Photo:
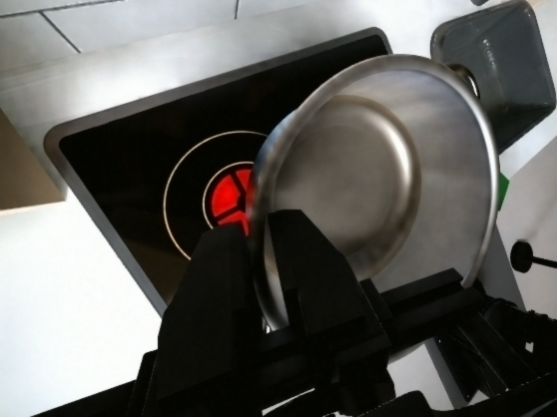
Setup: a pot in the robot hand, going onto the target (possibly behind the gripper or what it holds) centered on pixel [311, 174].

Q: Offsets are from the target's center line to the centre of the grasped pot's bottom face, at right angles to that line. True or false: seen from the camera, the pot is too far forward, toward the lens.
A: True
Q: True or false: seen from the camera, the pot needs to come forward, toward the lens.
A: False
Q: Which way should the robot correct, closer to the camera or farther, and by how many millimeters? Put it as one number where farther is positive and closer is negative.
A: +6.5 mm
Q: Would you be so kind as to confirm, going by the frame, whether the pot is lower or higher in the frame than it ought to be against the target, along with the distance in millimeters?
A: Lower, 14.7 mm
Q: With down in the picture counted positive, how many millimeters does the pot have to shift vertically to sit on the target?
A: -14.7 mm
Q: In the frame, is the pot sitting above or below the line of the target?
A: Below
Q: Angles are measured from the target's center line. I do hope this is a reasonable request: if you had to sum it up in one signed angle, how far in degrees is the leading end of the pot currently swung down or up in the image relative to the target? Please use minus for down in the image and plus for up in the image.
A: +9.3°
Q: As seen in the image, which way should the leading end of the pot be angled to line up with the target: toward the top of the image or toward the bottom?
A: bottom
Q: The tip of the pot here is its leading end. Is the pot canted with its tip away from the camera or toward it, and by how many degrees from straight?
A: Tip toward the camera, 2.0°
